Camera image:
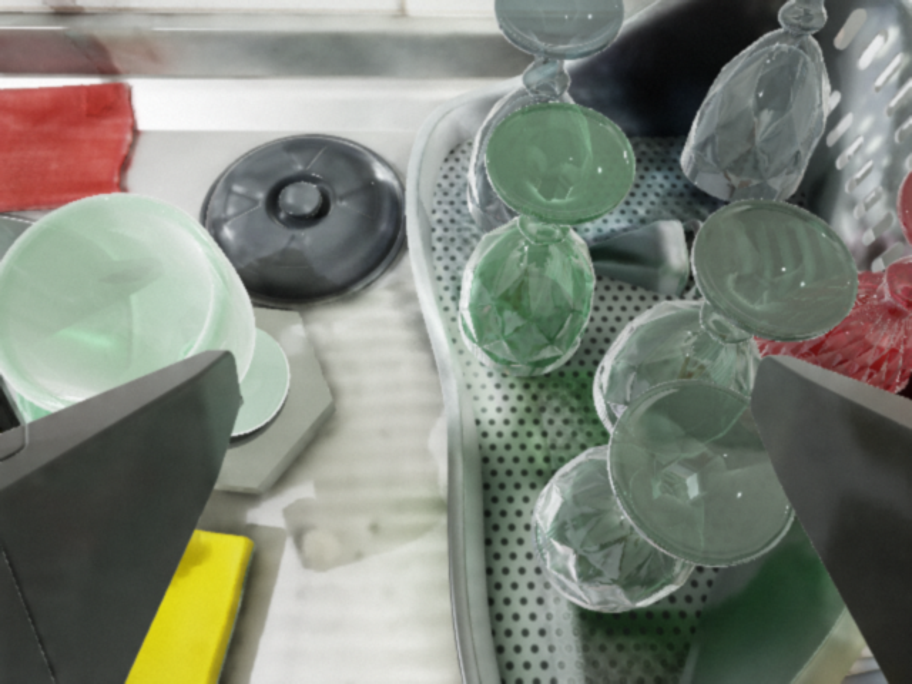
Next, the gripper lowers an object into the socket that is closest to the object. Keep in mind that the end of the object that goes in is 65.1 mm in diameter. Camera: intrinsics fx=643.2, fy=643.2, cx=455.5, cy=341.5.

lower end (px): (232, 379)
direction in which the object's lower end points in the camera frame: [-0.04, 0.24, 0.97]
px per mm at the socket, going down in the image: 1.6
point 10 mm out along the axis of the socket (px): (219, 382)
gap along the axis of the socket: 7 mm
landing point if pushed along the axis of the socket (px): (236, 383)
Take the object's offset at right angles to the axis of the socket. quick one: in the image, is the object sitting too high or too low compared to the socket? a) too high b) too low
a
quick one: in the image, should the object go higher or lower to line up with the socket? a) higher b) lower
b
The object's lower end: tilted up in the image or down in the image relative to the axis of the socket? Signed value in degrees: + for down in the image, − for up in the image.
-11
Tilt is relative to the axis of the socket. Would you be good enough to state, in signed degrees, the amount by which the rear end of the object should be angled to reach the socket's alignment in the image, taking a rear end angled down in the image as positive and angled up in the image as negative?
-11°
